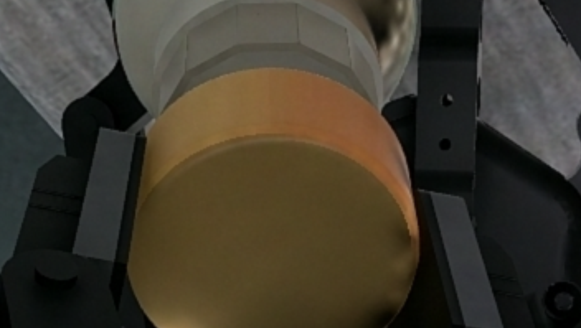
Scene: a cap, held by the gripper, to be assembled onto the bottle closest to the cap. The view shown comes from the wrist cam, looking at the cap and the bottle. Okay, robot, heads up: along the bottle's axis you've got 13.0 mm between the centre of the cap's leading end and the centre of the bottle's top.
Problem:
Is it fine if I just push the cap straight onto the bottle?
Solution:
Not yet. Tilt the cap's back end 3° away from the viewer, pivoting on its leading end. Then guide it straight on.
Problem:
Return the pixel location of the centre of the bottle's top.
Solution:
[269, 142]
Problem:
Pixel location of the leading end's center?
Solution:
[270, 192]
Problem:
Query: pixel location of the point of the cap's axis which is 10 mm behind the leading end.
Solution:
[271, 228]
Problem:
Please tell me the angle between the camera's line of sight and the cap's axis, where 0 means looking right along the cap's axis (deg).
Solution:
30
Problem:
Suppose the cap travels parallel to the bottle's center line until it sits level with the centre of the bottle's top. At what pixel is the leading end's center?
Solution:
[268, 146]
